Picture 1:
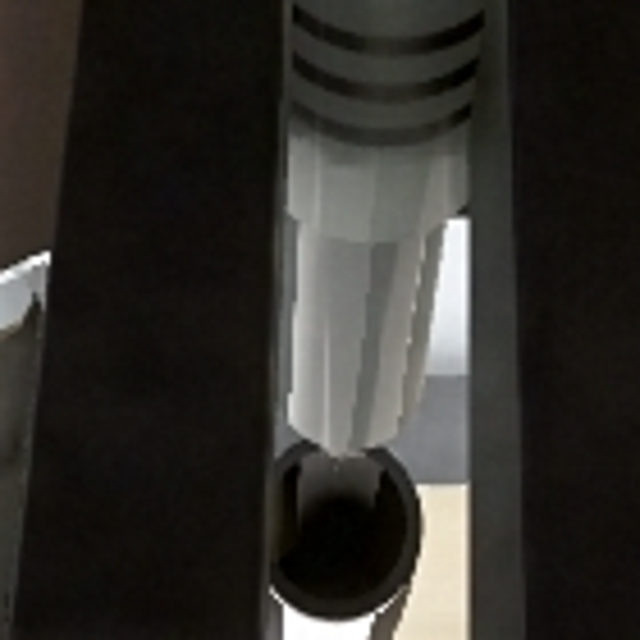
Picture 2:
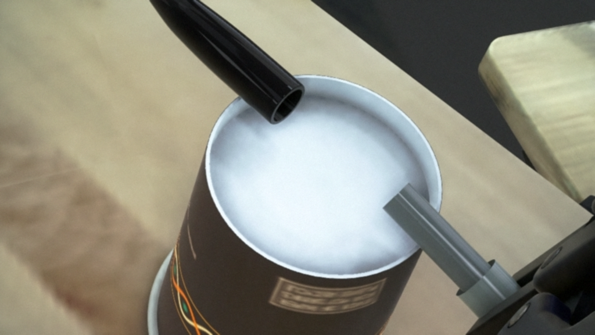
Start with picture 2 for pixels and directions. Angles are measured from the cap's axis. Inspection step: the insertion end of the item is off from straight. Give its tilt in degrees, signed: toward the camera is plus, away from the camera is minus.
7.5°

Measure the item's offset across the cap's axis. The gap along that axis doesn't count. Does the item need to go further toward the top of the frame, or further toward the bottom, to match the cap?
Further toward the bottom

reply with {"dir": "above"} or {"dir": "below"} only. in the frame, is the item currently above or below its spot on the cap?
{"dir": "above"}

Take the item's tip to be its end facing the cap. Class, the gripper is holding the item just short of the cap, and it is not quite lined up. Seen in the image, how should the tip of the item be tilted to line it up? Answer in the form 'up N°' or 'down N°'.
down 4.7°

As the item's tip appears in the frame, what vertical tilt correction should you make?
Tip tilted down
